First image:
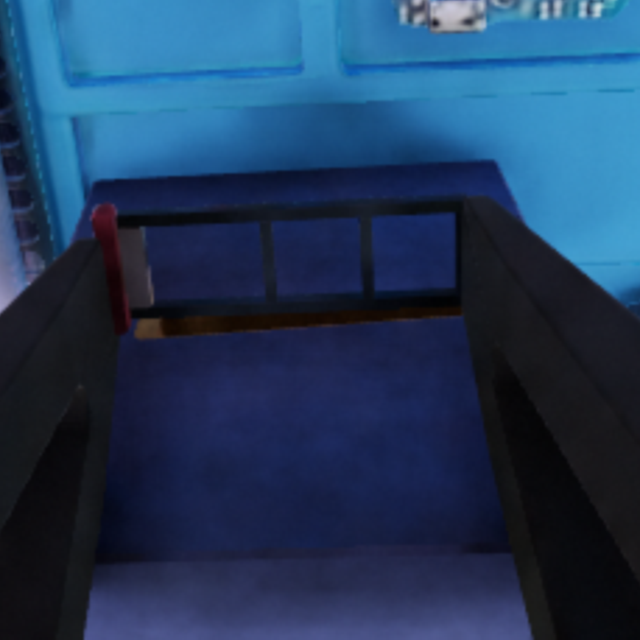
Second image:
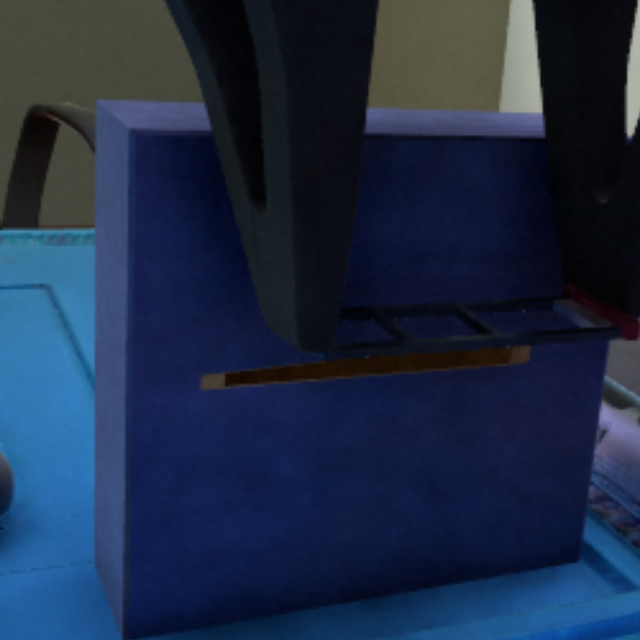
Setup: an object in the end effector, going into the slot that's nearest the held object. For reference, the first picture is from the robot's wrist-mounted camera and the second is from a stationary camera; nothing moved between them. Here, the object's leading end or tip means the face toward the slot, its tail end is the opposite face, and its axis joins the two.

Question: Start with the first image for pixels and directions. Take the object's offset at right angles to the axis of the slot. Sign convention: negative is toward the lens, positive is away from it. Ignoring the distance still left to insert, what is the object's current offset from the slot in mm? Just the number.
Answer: -12
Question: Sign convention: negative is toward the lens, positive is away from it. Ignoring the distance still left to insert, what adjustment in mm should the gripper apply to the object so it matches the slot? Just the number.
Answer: 12
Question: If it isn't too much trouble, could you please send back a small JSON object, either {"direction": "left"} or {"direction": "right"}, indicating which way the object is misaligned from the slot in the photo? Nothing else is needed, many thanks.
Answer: {"direction": "left"}
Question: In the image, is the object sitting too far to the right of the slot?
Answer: No
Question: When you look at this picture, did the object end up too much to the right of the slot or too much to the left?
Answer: left
